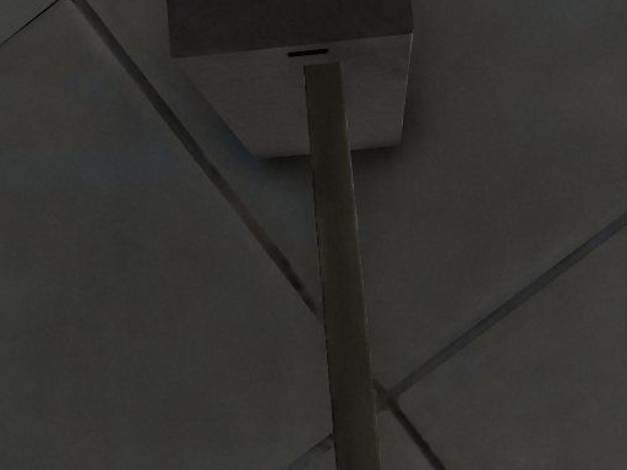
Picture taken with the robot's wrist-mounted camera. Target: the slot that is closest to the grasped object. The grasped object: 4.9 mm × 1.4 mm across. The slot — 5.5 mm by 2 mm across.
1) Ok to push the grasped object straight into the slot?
No. Swing the grasped object's rear end 14° away from the viewer, pivoting on its leading end. Shift the grasped object 2 mm to the left and 4 mm away from the viewer. Then slide it straight in.
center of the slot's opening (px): [307, 52]
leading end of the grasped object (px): [322, 66]
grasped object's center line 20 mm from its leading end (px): [335, 212]
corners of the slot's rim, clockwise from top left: [286, 52], [328, 48], [329, 53], [288, 57]
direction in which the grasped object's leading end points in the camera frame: [-0.08, -0.95, 0.29]
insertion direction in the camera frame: [-0.08, -1.00, 0.05]
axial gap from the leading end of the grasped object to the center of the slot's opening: 3 mm
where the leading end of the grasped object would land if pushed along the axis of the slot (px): [320, 40]
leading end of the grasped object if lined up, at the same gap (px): [309, 77]
